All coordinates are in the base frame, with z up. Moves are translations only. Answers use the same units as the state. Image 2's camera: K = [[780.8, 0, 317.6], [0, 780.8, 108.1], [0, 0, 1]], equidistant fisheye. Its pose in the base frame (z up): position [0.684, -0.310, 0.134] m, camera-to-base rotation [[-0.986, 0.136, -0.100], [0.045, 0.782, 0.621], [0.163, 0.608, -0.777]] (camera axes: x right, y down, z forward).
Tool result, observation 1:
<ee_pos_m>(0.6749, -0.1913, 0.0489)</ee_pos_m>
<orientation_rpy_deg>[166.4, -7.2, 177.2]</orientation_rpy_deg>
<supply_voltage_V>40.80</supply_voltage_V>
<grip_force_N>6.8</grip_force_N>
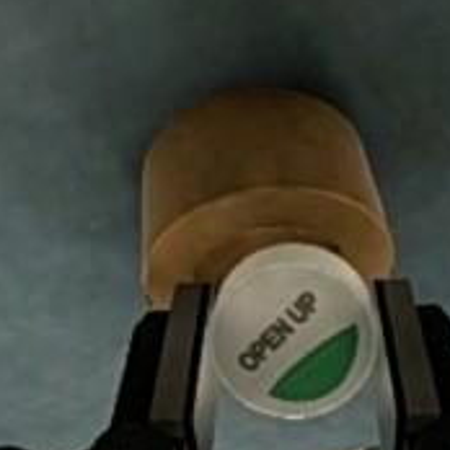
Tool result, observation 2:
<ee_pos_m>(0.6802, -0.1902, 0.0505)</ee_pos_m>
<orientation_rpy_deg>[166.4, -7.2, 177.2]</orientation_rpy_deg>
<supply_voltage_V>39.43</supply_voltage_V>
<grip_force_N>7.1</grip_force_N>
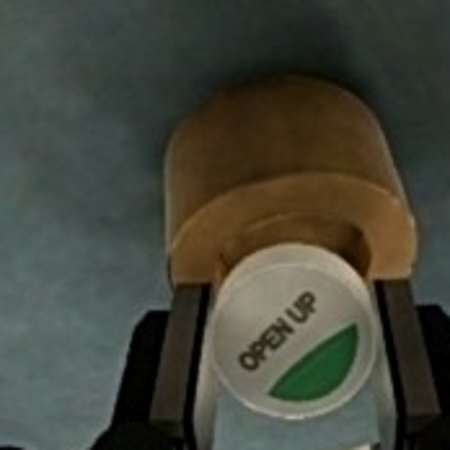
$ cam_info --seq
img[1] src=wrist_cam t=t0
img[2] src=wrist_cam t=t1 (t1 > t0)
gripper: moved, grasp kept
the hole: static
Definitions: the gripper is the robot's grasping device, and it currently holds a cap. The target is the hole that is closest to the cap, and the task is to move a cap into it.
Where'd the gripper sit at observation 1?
(0.6749, -0.1913, 0.0489)
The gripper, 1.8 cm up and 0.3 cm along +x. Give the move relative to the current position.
(0.0030, 0.0000, 0.0180)
